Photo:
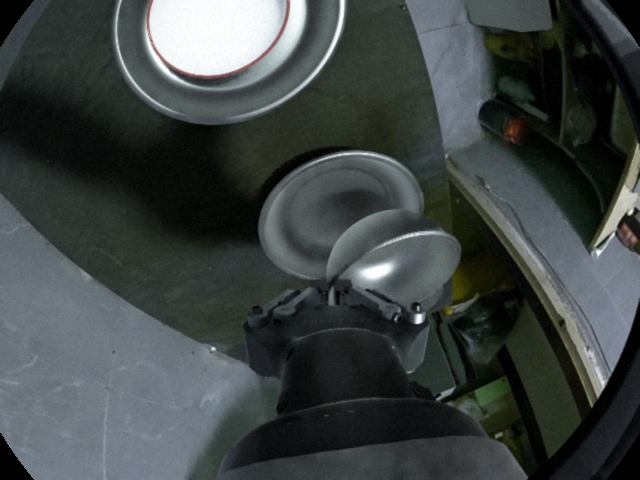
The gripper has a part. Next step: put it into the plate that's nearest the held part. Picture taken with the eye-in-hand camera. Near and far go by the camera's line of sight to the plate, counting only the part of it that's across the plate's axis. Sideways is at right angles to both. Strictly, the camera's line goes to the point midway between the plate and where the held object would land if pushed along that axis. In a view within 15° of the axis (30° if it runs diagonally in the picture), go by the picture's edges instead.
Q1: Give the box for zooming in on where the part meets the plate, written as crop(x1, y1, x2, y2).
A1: crop(190, 20, 540, 370)
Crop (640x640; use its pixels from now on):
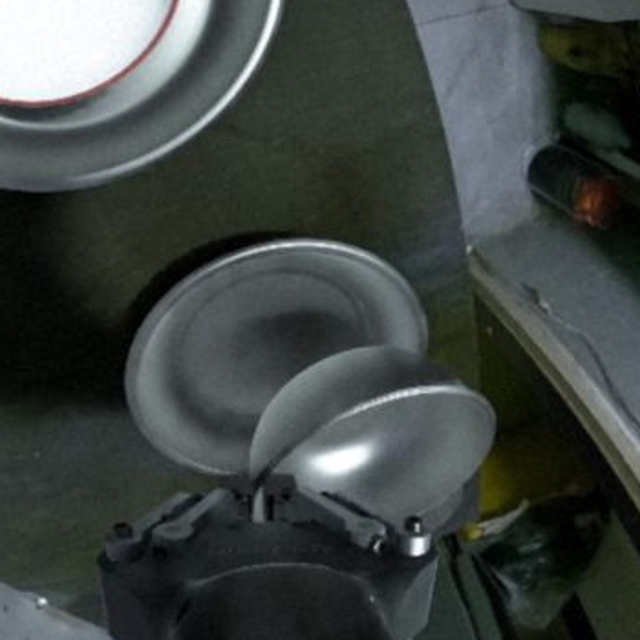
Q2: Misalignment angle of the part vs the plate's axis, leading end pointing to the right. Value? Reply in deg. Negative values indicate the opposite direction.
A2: -1
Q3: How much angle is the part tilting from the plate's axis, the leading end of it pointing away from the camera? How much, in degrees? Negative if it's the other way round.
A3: -3
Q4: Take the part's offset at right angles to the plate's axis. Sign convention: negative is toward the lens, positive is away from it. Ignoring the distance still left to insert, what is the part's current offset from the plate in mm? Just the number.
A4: 13.8
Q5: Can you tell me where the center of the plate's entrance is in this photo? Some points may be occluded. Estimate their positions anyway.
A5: [285, 385]
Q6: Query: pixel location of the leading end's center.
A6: [343, 403]
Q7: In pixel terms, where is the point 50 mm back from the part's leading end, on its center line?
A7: [378, 481]
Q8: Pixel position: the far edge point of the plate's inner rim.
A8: [320, 462]
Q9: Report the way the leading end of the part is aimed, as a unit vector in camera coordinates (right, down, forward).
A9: [-0.19, -0.72, 0.66]
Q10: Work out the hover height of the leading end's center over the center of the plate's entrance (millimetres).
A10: 14.8 mm
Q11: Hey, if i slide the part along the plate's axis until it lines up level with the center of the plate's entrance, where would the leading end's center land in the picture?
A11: [335, 384]
